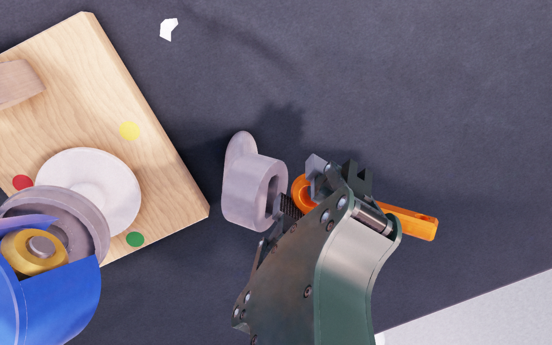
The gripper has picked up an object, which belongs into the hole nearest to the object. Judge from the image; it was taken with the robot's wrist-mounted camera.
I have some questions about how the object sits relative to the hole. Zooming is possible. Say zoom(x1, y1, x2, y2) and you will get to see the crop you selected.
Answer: zoom(250, 30, 480, 260)
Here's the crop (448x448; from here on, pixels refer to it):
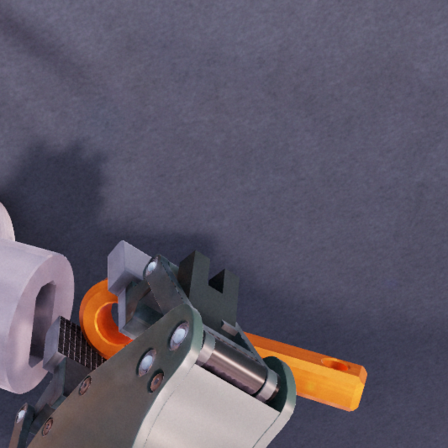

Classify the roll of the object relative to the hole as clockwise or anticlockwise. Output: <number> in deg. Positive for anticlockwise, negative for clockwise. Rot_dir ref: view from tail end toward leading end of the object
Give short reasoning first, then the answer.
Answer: Across its leading end, its midline runs from (81,324) to (87,288)
Matched to the hole, that would run from (82,324) to (86,288)
So it's rolled about 2° clockwise
=> -2

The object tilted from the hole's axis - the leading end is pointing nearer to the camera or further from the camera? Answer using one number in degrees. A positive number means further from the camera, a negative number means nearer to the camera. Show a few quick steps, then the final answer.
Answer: Leading end at (84,306)
50 mm back along its center line: (245,354)
If it were straight, that would be at (246,355)
The difference has a component of 0.4 px nearer to the camera
At about 0.47 px/mm, that's 0.4 / 0.47 = 0.9 mm
Its tail end leans asin(0.9 / 50) = 1° that way, so its leading end points further from the camera
=> +1

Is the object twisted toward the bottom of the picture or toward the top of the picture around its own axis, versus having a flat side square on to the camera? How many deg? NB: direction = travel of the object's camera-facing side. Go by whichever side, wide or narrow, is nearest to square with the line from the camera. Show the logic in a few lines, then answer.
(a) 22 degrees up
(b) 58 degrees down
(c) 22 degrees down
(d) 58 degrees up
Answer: Across its leading end, its midline runs from (81,324) to (87,288)
Square to the camera, that would run from (78,325) to (90,287)
So it's rolled about 22° toward the bottom of the picture
=> c

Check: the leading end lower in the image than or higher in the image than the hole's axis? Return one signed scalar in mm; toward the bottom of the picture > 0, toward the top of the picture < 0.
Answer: -9.0

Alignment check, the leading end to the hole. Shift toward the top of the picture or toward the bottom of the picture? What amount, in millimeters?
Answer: down, 9.0 mm

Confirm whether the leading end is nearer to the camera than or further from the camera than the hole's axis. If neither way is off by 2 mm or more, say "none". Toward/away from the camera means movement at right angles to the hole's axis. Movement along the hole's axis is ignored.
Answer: further

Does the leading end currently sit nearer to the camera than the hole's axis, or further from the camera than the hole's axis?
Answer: further
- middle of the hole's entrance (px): (42,324)
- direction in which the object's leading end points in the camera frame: [-0.88, -0.25, 0.41]
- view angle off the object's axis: 69 degrees
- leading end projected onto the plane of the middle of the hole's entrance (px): (56,298)
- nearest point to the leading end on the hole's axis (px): (71,333)
